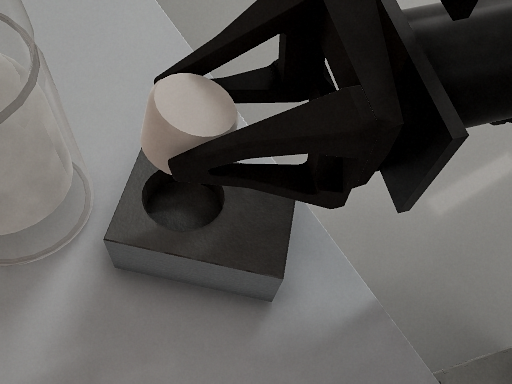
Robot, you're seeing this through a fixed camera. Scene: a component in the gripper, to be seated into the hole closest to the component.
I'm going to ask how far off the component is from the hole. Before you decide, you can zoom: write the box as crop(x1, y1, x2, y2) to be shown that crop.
crop(60, 50, 290, 280)
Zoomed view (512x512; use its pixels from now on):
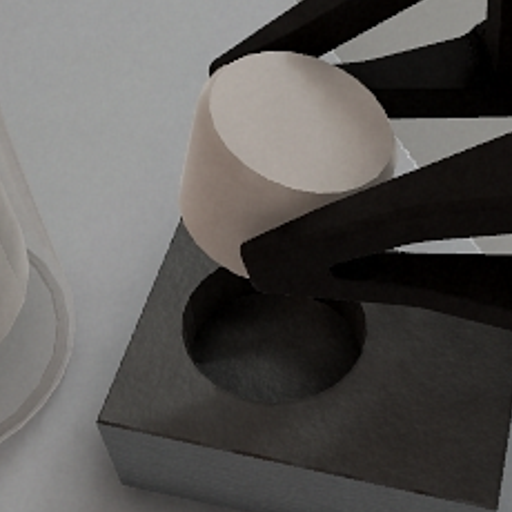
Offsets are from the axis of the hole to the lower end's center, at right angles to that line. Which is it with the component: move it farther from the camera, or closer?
Move it closer to the camera, 4.6 mm.
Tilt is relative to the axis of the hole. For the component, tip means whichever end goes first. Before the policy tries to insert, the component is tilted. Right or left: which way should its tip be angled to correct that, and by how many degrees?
Right, 13 degrees
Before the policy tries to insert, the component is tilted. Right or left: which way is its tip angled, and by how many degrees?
Left, 13 degrees
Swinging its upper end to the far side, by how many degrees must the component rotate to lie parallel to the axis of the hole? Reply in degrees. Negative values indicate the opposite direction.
+3
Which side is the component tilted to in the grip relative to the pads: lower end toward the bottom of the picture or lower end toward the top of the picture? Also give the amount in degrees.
0 degrees
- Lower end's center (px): (272, 210)
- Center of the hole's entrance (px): (275, 324)
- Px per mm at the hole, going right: 4.3
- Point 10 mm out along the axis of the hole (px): (274, 302)
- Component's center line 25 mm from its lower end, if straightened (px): (269, 127)
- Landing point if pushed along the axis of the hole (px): (275, 308)
